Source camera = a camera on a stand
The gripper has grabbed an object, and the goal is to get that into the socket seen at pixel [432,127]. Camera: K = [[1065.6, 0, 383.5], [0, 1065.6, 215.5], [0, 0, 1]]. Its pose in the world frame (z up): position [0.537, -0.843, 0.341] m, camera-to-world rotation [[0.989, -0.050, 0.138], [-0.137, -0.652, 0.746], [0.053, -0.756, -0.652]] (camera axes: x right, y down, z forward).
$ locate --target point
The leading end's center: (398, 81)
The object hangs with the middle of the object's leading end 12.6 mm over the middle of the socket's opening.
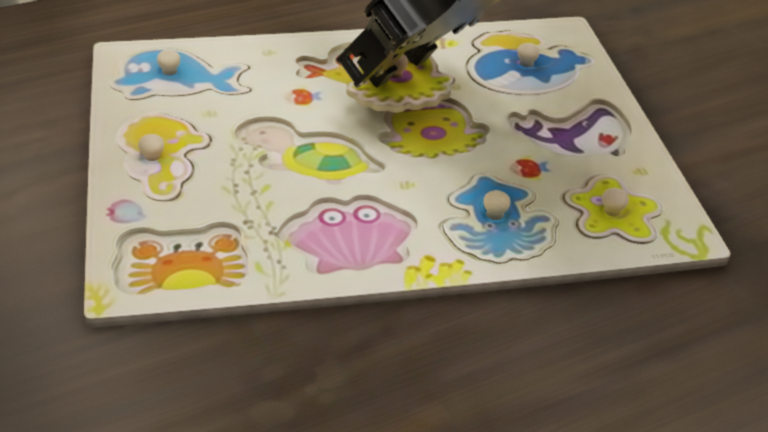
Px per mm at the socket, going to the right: 1.9
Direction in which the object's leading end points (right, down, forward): [-0.07, 0.71, 0.70]
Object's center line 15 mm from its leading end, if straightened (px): (399, 58)
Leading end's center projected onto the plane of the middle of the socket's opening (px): (396, 100)
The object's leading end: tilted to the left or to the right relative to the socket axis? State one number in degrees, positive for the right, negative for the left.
-1
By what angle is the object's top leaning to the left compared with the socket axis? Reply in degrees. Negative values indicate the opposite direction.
-1
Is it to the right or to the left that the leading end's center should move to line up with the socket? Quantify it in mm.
Right, 20.4 mm
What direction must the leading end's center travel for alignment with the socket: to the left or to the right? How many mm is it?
Right, 20.4 mm
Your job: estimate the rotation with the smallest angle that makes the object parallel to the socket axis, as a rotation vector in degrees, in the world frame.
[-4, -1, 0]
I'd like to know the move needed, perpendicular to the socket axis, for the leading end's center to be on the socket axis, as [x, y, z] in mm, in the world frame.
[15.4, -25.6, 0.0]
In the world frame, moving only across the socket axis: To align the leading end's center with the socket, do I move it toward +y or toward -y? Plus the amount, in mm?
-y, 25.6 mm
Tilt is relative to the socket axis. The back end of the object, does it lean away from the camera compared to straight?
No
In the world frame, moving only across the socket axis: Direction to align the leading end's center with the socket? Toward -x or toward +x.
+x
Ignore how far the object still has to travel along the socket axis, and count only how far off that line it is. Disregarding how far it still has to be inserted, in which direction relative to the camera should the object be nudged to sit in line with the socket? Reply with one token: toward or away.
toward
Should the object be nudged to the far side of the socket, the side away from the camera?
No
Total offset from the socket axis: 29.9 mm
